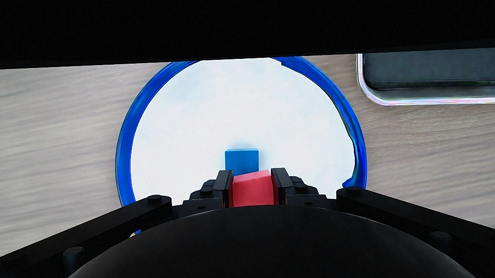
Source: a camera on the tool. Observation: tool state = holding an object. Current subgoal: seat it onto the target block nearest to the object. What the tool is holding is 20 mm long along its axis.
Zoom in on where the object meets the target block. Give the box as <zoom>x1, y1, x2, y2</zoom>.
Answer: <zoom>200, 130, 330, 260</zoom>
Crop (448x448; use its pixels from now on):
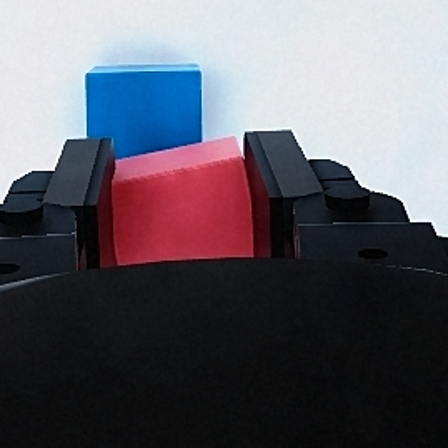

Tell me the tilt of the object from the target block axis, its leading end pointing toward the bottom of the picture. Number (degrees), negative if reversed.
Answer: -1

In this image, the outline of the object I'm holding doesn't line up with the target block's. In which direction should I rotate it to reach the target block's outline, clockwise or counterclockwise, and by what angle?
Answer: Clockwise, 10°.

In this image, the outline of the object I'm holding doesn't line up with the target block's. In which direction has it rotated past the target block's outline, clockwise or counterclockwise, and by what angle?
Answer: Counterclockwise, 10°.

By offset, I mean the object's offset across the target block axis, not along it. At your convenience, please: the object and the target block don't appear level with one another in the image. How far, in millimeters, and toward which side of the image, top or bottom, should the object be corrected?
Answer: Toward the top, 10.0 mm

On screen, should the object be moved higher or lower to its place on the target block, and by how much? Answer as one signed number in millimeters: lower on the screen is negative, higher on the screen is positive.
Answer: +10.0 mm

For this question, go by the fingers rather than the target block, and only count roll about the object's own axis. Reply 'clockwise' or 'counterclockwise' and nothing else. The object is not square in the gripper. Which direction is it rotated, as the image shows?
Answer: counterclockwise

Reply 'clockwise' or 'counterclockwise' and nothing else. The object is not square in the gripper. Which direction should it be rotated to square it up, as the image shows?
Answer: clockwise

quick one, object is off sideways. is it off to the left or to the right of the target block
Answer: to the right

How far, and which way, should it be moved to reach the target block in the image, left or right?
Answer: 7.0 mm left

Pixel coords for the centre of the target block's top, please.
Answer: (144, 129)

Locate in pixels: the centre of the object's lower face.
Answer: (185, 209)

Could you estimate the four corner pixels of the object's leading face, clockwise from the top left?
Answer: (108, 161), (235, 135), (261, 257), (134, 283)

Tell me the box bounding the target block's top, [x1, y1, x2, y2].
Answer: [84, 69, 204, 189]

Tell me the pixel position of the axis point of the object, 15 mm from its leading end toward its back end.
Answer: (185, 231)

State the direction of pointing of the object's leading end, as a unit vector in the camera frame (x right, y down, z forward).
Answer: [0.01, -0.06, 1.00]

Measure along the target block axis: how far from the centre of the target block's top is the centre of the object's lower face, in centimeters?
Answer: Can't tell exactly when looking along the axis: roughly 0.30 to 2.40 cm. A side view would settle it.

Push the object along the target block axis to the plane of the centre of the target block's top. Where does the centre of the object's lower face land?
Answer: (184, 186)

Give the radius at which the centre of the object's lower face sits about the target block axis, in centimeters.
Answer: 1.23 cm
